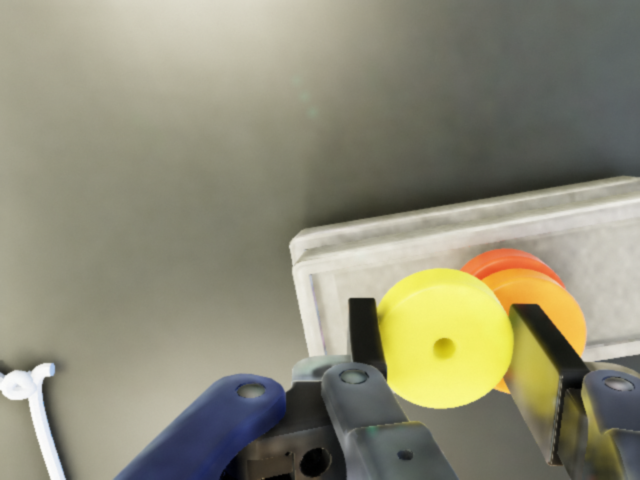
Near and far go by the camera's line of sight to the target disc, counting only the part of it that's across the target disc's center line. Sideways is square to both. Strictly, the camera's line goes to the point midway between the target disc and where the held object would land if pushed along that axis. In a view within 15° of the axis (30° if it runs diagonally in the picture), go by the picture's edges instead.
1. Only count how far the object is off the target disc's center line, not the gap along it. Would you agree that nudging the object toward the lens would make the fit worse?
Yes
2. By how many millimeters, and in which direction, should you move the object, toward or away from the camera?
17.7 mm away from the camera
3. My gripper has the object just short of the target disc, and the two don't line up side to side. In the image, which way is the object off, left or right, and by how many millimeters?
Left, 18.8 mm
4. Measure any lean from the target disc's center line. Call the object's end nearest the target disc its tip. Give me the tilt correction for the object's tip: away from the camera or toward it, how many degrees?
Away from the camera, 6°
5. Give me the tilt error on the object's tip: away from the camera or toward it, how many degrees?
Toward the camera, 6°
